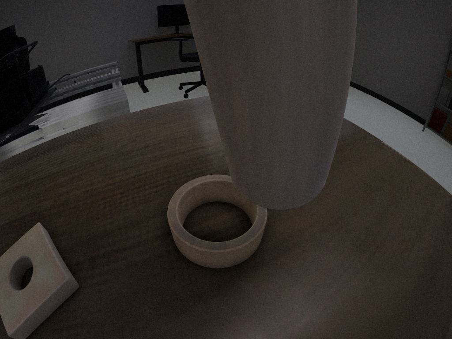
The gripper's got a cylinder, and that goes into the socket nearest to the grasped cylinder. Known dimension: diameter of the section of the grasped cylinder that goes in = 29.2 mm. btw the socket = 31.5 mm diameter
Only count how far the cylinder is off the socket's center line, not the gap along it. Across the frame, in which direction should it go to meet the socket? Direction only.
left

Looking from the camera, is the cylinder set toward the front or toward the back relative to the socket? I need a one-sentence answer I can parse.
It is set toward the front.

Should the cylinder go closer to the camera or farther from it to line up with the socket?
Farther

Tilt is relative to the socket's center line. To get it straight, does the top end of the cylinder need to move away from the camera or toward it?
Away

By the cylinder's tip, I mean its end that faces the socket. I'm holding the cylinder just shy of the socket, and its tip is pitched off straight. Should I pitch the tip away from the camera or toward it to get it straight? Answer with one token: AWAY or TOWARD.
TOWARD

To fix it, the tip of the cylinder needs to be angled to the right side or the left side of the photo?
It needs to be angled to the left side.

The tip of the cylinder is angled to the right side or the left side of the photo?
It is angled to the right side.

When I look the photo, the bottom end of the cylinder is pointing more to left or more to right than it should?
right
